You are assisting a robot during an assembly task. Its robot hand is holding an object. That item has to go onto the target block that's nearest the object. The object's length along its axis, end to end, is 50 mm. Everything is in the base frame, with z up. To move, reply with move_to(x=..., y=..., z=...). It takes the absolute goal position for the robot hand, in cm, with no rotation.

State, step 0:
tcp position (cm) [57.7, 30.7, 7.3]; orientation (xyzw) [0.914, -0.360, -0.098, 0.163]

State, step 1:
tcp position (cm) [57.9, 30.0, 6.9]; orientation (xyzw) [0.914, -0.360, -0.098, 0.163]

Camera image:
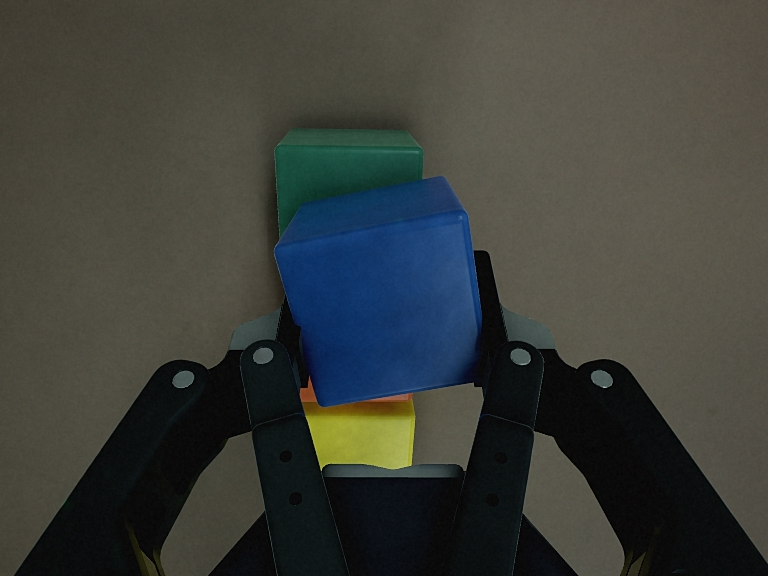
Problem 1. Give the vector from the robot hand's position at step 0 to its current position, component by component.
[0.2, -0.7, -0.4]
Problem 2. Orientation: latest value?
[0.914, -0.360, -0.098, 0.163]
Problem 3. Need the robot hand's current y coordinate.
30.0 cm
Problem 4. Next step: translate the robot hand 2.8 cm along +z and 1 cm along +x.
move_to(x=58.9, y=30.0, z=9.7)
